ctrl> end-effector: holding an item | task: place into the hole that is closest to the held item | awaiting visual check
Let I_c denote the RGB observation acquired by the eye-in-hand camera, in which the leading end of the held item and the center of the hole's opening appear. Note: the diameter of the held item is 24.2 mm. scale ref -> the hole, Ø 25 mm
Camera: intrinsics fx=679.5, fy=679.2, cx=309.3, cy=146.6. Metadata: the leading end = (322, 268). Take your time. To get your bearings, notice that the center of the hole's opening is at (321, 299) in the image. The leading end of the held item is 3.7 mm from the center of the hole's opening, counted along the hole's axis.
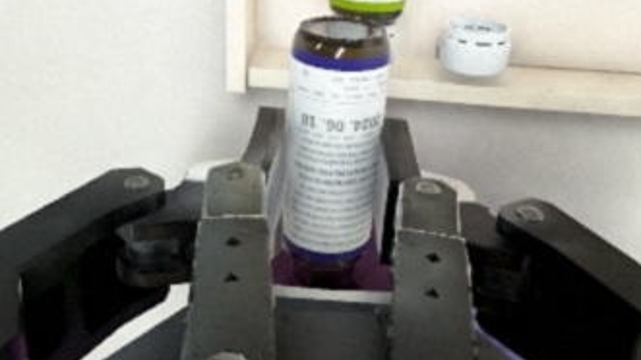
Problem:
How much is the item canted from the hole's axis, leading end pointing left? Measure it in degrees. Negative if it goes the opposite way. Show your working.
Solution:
Leading end at (322, 268)
50 mm back along its center line: (336, 105)
If it were straight, that would be at (333, 104)
The difference has a component of 3.0 px right
At about 3.99 px/mm, that's 3.0 / 3.99 = 0.8 mm
Its tail end leans asin(0.8 / 50) = 1° that way, so its leading end points left
So: 1
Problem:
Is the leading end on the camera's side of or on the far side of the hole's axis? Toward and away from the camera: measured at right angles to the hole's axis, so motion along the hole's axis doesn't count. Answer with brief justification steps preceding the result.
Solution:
Leading end at (322, 268), hole at (321, 299)
Gap along the axis ≈ 3.7 mm
Pushed straight in, it lands at (322, 279)
Its miss has a component of 19.6 px away from the camera
Scale that way ≈ 2.21 px/mm
Offset = 19.6 / 2.21 = 8.9 mm
So: Far side
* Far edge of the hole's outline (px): (323, 271)
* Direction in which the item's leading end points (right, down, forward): [-0.06, 0.90, 0.44]
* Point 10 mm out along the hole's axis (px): (323, 268)
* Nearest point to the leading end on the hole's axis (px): (322, 288)
